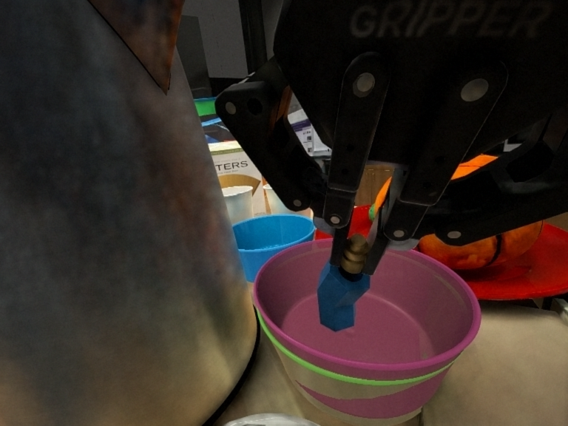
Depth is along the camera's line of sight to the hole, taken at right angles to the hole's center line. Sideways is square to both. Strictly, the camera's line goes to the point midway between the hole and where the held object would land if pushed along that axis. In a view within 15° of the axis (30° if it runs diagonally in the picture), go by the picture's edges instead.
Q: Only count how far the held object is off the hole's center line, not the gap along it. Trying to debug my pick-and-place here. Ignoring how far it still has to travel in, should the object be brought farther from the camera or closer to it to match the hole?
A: Closer

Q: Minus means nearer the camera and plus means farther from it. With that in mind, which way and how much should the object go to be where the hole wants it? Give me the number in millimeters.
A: -1.6 mm

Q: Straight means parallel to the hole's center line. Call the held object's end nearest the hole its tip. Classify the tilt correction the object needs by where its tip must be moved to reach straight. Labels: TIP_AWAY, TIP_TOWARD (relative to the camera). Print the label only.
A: TIP_TOWARD

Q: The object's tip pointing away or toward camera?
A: away

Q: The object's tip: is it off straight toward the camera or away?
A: Away, by 10.7°.

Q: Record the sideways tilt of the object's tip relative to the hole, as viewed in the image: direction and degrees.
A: Right, 11.0°

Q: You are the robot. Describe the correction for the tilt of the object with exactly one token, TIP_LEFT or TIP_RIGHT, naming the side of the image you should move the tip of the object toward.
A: TIP_LEFT

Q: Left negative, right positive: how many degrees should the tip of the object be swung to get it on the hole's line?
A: -11.0°

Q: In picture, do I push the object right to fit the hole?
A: Yes

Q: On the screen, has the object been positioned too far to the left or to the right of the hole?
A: It has been positioned too far to the left.

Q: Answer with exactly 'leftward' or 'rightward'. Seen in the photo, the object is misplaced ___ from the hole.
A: leftward
